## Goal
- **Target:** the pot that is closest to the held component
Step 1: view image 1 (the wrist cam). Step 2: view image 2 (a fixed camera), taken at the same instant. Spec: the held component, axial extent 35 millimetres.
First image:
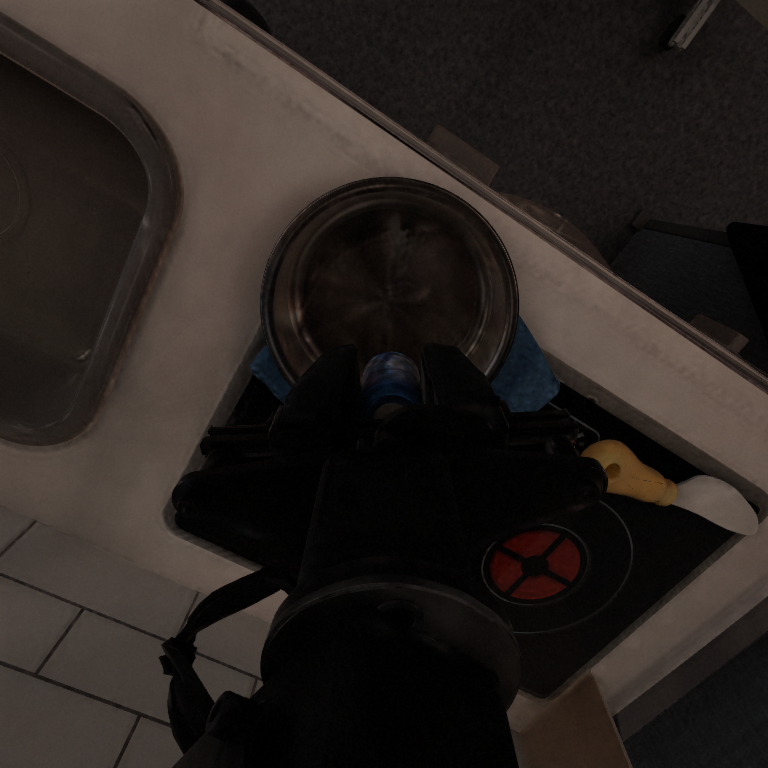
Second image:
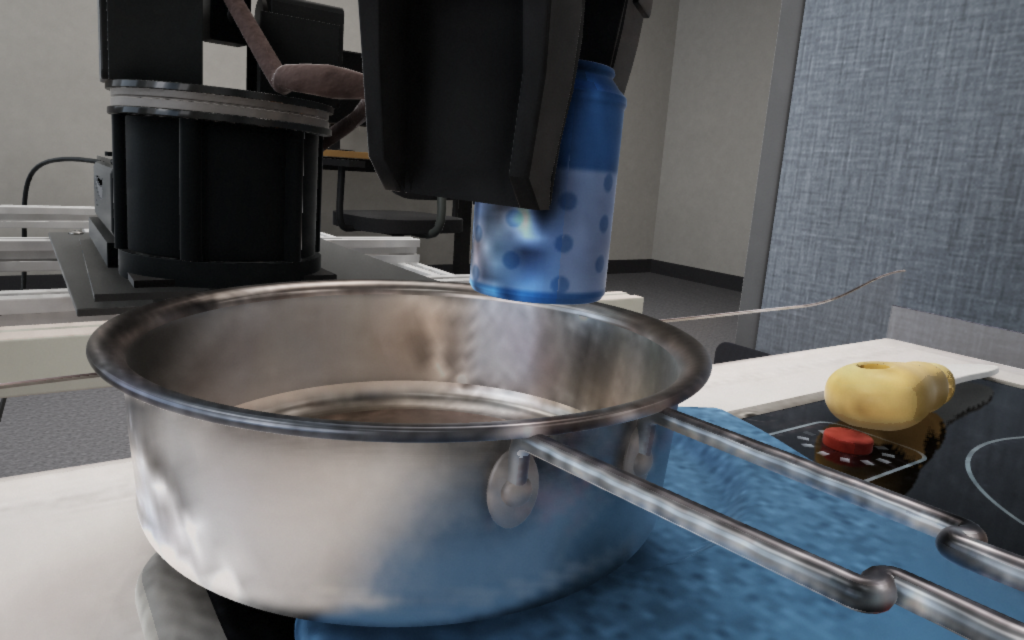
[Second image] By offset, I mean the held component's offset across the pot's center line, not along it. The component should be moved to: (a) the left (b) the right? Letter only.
a
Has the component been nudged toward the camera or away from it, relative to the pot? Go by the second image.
Toward it
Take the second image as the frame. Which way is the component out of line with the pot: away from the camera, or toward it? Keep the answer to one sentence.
It is out of line toward the camera.
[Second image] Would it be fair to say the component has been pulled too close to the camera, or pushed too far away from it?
pulled
